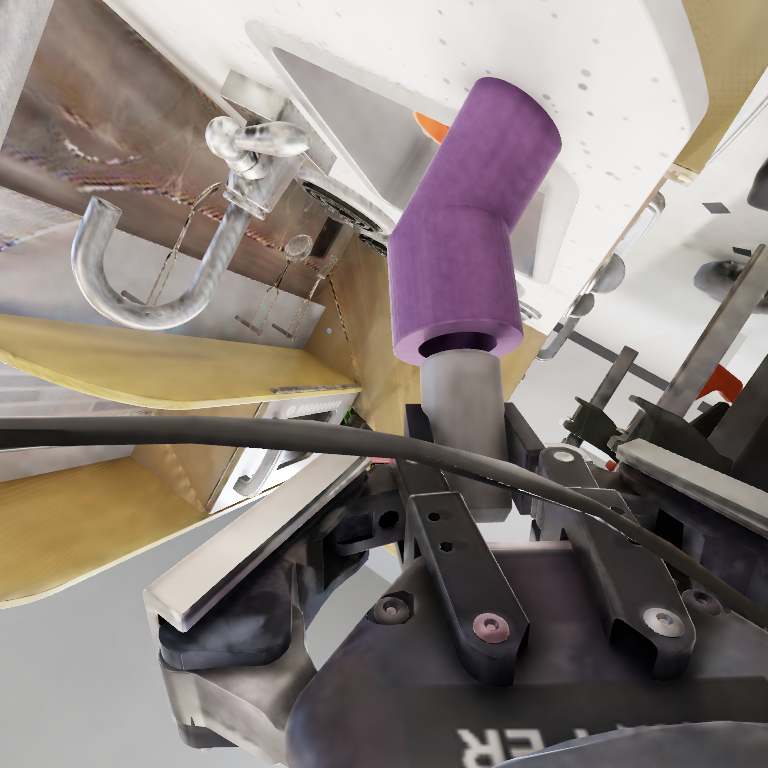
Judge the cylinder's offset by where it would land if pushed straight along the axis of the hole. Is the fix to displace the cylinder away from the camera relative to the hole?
Yes
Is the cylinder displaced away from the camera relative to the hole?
No
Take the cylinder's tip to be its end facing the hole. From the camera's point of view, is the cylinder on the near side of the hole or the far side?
The near side.
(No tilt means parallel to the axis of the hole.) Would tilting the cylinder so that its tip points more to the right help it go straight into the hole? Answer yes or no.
no
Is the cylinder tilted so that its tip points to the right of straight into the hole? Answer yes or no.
yes
